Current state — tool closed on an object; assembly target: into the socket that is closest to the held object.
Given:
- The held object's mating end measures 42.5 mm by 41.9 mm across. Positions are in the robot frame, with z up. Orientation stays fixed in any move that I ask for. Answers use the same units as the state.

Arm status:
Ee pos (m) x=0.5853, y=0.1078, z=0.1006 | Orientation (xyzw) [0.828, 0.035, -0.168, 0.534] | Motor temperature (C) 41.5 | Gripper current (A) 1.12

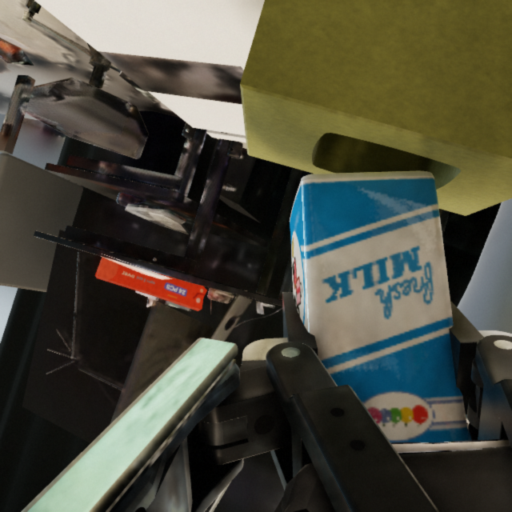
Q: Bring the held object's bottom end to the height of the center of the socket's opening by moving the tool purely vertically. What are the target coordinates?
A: x=0.5853, y=0.1078, z=0.0902
